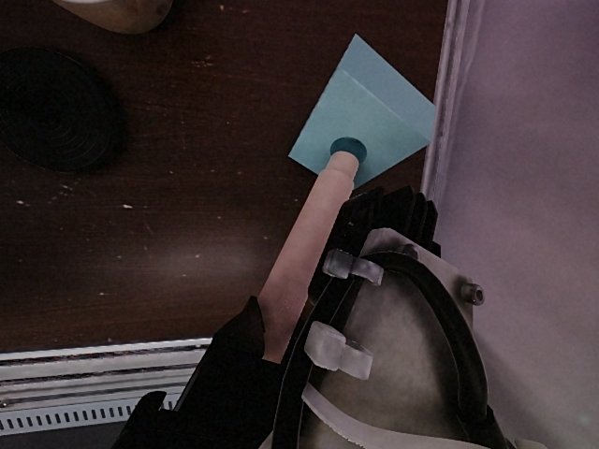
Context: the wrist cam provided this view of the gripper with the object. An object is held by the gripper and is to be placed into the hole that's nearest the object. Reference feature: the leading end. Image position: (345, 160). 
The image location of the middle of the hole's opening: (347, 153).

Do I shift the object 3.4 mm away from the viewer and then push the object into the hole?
Not yet. That move goes the wrong way. Swing the object's rear end 4° to the right and 11° toward the viewer, pivoting on its leading end. Shift the object 3.4 mm toward the viewer. Then push it straight in.
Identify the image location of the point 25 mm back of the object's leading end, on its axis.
(334, 184)
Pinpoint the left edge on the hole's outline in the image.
(330, 147)
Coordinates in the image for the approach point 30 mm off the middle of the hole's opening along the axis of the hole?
(338, 179)
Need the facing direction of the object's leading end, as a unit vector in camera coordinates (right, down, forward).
[0.42, -0.89, 0.17]
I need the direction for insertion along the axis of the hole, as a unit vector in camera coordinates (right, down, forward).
[0.36, -0.86, 0.36]
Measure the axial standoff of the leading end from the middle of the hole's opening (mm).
5.1
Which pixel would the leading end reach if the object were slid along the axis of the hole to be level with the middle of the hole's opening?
(347, 156)
